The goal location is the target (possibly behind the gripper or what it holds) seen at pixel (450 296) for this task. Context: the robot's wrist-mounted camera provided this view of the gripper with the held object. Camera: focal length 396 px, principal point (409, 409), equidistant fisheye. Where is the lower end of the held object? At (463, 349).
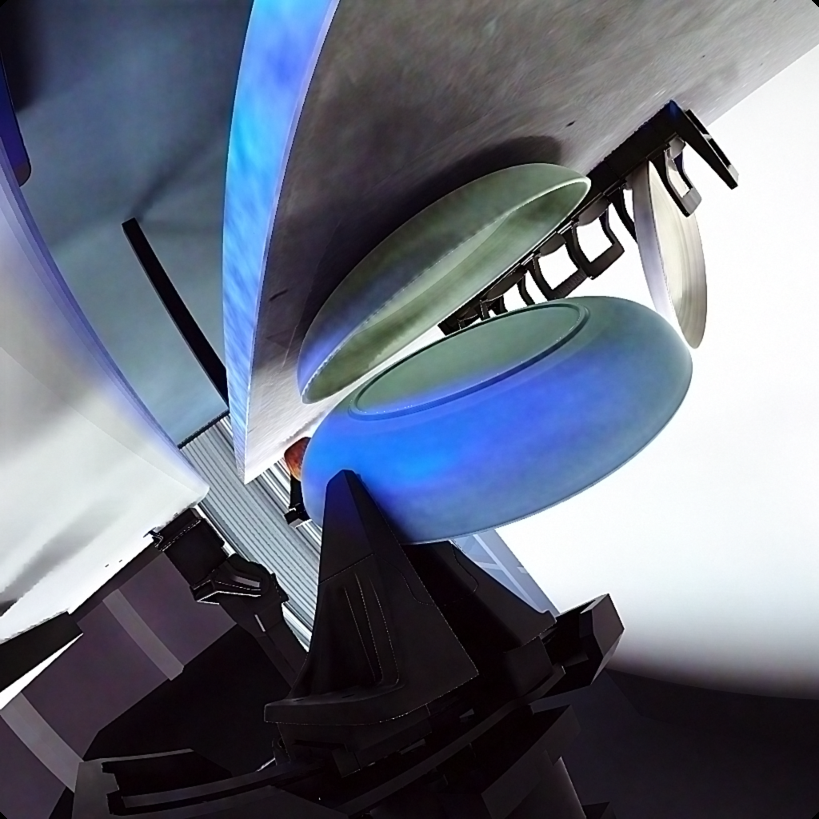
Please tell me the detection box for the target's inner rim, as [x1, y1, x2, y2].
[307, 182, 587, 401]

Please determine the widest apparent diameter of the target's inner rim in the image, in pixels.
354 px

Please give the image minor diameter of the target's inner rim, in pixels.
48 px

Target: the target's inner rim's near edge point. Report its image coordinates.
(434, 264)

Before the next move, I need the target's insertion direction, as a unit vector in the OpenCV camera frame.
[-0.61, -0.79, -0.04]

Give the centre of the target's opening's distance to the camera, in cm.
22.2 cm

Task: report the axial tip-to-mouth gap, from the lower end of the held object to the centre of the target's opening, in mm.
27.6 mm

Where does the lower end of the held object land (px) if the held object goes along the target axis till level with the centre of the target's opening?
(428, 303)

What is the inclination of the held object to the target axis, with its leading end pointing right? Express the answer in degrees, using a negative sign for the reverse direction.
+14

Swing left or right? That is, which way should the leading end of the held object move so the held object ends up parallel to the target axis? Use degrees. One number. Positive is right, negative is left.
-14

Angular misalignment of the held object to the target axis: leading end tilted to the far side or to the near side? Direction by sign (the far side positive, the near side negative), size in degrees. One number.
-11

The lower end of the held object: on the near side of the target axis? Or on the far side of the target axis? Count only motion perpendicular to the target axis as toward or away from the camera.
near side
